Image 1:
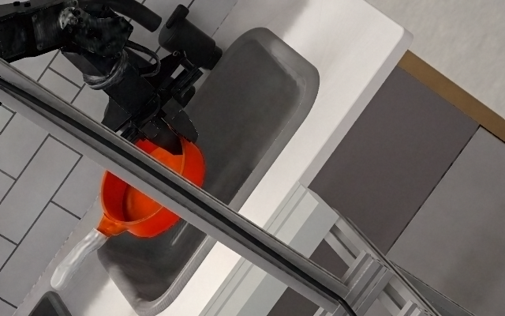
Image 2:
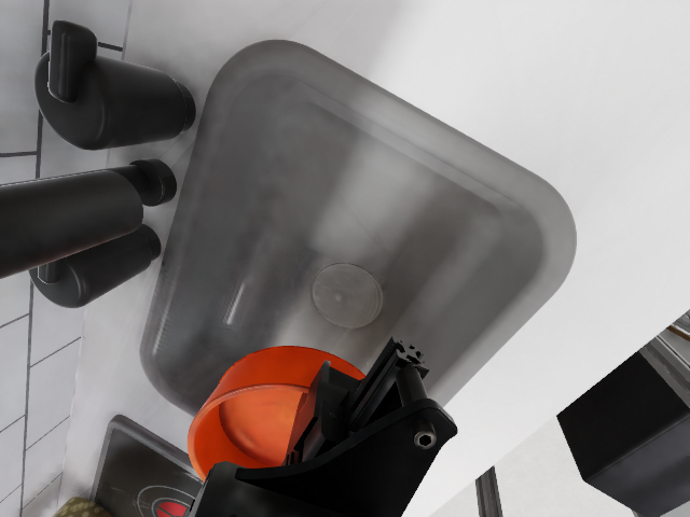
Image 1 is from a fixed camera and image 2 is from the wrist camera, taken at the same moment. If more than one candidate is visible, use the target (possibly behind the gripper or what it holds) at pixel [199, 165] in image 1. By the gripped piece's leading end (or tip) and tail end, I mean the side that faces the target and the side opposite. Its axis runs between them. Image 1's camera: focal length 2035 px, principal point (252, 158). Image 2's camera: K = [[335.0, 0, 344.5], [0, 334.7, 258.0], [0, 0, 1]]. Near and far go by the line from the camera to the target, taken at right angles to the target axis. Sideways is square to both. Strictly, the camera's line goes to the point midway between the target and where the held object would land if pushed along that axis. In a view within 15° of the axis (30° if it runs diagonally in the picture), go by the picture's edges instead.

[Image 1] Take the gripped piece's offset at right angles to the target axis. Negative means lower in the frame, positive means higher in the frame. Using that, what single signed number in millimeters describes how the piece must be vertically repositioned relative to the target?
+32 mm
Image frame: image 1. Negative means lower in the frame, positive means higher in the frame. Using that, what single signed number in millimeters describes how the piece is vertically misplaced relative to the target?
-32 mm
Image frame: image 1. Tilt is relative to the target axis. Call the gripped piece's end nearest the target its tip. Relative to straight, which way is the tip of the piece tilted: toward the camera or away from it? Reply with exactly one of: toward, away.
away
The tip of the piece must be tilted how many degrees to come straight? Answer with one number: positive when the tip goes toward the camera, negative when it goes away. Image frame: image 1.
+13°
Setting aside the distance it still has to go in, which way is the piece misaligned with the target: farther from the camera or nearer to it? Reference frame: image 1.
Nearer
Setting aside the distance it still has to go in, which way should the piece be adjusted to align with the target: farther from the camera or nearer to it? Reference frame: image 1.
Farther
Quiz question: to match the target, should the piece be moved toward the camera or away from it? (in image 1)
Away from it
